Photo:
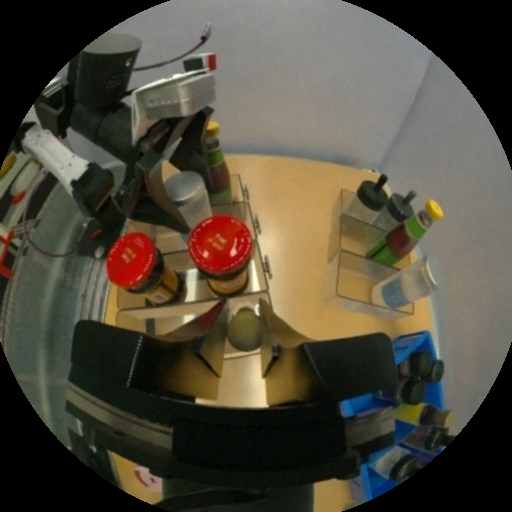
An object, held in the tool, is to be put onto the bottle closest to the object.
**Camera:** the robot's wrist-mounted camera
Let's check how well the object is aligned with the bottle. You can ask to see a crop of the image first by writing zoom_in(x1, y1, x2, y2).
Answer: zoom_in(190, 290, 290, 390)
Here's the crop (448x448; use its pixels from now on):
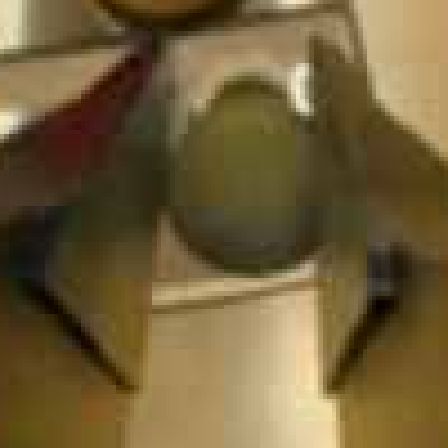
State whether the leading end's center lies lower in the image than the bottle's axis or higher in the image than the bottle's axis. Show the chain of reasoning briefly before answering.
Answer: Leading end at (255,173), bottle at (250,105)
Gap along the axis ≈ 7.1 mm
Pushed straight on, it lands at (255,176)
Its miss has a component of 70.6 px toward the bottom of the picture
Scale that way ≈ 5.42 px/mm
Offset = 70.6 / 5.42 = 13.0 mm
=> lower
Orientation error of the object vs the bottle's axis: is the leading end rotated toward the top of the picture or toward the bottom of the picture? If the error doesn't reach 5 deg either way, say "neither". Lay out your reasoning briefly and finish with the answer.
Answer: Leading end at (255,173)
10 mm back along its center line: (253,184)
If it were straight, that would be at (256,169)
The difference has a component of 15.1 px toward the bottom of the picture
At about 6.14 px/mm, that's 15.1 / 6.14 = 2.5 mm
Its back end leans asin(2.5 / 10) = 14° that way, so its leading end points toward the top of the picture
=> up
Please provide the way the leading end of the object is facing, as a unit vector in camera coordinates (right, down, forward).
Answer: [-0.02, 0.21, 0.98]
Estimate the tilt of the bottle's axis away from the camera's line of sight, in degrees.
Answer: 9 deg
